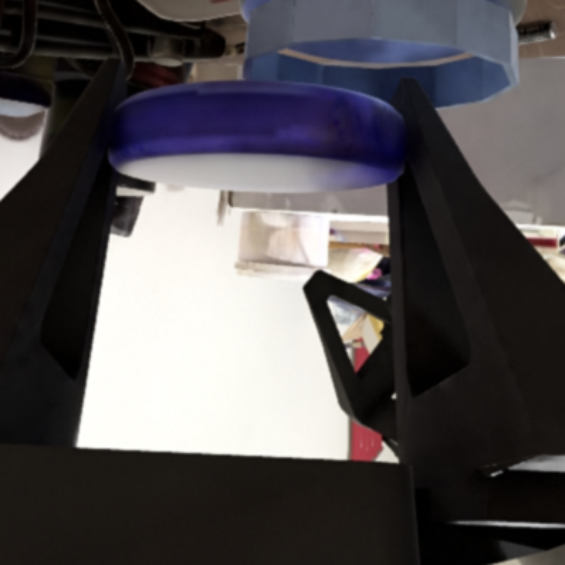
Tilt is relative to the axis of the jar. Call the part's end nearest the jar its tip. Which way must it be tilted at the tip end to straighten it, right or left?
right
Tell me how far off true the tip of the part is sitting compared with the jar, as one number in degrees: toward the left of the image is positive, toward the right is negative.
2.1°
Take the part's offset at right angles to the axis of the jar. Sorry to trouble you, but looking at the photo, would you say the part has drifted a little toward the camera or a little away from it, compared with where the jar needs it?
away
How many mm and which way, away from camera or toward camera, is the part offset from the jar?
6.9 mm away from the camera.
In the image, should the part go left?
No
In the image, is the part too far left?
Yes
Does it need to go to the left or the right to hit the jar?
right
